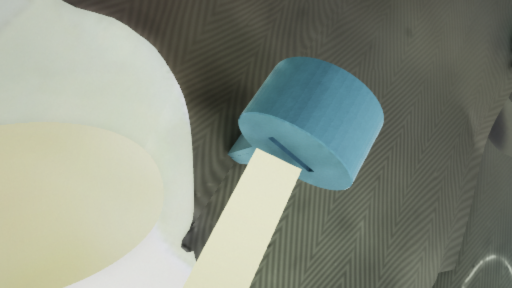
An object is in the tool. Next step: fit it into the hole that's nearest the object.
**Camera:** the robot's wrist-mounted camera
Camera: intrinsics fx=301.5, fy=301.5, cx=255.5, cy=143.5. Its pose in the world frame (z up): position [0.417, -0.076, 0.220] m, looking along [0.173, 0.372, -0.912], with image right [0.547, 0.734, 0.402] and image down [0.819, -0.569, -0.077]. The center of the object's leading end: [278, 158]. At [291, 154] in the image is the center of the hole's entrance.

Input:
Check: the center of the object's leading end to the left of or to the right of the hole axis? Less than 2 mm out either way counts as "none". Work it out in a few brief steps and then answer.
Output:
Leading end at [278, 158], hole at [291, 154]
Gap along the axis ≈ 5.1 mm
Pushed straight in, it lands at [283, 150]
Its miss has a component of 8.4 px left
Scale that way ≈ 2.0 px/mm
Offset = 8.4 / 2.0 = 4.2 mm
=> Left
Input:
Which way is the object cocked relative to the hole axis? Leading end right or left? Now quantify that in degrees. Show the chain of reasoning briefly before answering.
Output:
Leading end at [278, 158]
50 mm back along its center line: [232, 254]
If it were straight, that would be at [222, 248]
The difference has a component of 11.6 px right
At about 2.28 px/mm, that's 11.6 / 2.28 = 5.1 mm
Its rear end leans asin(5.1 / 50) = 6° that way, so its leading end points left
=> 6 deg left
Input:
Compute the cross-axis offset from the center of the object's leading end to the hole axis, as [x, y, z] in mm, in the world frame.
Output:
[3.6, 1.2, 1.8]
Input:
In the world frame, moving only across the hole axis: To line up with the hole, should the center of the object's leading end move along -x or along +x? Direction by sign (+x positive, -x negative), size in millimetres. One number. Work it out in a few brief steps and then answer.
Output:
Move right ≈ 4.2 mm, along [0.87, 0.28, 0.39]
Move to the far side ≈ -0.1 mm, along [0.38, 0.12, -0.92]
x: 4.2 × 0.87 + -0.1 × 0.38 = 3.6 mm
=> 3.6
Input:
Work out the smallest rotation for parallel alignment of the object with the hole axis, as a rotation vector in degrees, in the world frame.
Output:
[6, 2, -4]
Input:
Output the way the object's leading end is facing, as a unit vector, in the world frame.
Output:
[-0.37, 0.92, -0.10]
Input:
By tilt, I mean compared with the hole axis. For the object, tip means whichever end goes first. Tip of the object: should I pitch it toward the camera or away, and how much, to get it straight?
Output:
Toward, 4°
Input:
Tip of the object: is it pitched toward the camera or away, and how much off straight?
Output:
Away, 4°
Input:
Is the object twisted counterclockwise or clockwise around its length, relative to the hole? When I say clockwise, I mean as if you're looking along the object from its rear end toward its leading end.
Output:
Counterclockwise
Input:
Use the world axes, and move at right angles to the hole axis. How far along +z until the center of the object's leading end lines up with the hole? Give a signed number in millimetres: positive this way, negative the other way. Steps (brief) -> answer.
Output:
Move right ≈ 4.2 mm, along [0.87, 0.28, 0.39]
Move to the far side ≈ -0.1 mm, along [0.38, 0.12, -0.92]
z: 4.2 × 0.39 + -0.1 × -0.92 = 1.7 mm
=> 1.7
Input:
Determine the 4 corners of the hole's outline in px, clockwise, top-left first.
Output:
[267, 137], [272, 136], [314, 171], [308, 171]
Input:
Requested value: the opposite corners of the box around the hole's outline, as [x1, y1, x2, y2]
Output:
[267, 136, 314, 171]
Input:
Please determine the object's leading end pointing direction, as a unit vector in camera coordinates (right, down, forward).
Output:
[0.44, -0.82, 0.37]
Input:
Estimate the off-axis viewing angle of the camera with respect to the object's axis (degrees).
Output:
69
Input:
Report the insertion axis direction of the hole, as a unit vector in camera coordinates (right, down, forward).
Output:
[0.53, -0.79, 0.30]
